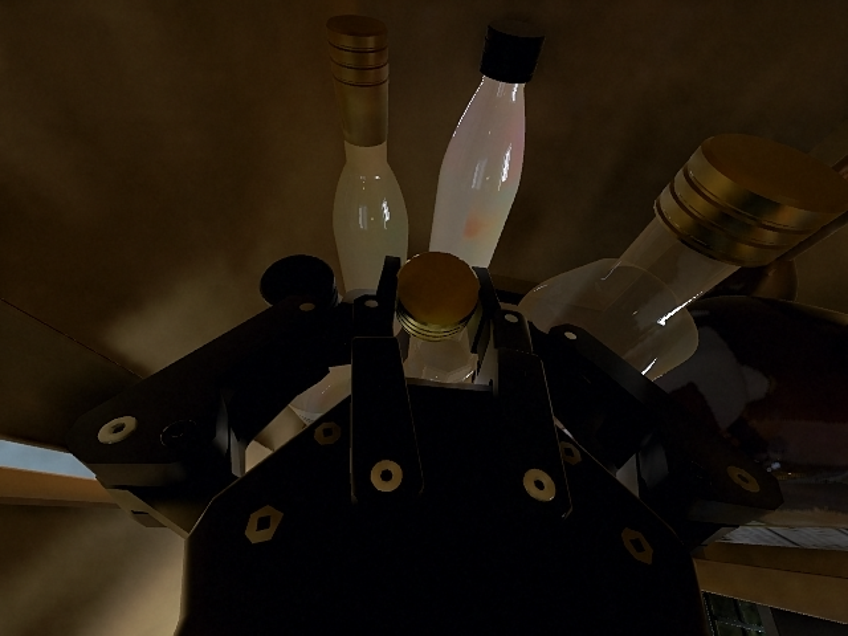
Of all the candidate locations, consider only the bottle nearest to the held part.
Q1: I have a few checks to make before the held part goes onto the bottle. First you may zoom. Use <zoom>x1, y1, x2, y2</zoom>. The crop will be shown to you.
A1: <zoom>330, 230, 510, 410</zoom>
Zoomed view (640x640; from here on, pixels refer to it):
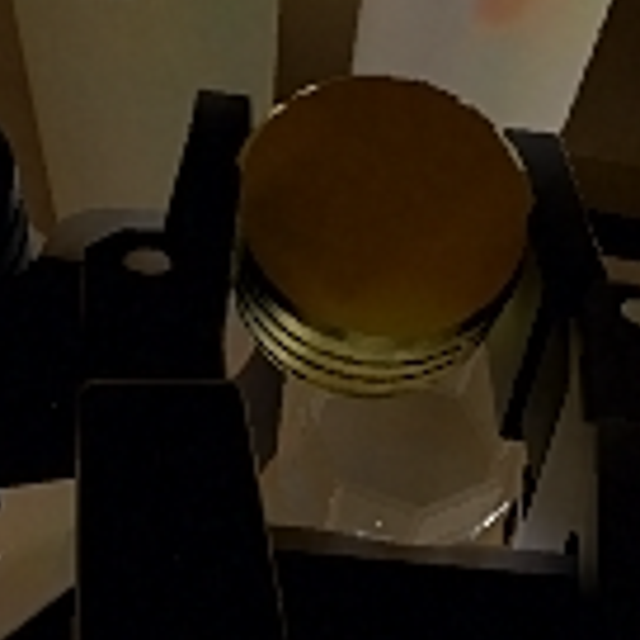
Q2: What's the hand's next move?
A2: Tilt the held part's rear end 3° to the left and 11° away from the viewer, pivoting on its lower end. Move the held part 10 mm to the right and 14 mm toward the viewer. Then push it straight on.
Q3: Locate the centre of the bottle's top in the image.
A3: [413, 404]
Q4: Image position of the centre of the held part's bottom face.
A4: [366, 268]
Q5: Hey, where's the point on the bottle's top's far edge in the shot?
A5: [436, 299]
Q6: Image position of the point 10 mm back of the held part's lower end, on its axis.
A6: [376, 232]
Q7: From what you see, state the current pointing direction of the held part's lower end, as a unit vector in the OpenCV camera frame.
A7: [-0.09, 0.38, 0.92]
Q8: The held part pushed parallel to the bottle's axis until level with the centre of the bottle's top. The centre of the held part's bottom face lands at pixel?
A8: [360, 298]
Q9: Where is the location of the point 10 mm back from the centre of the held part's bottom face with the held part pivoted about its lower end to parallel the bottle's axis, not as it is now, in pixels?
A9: [375, 218]
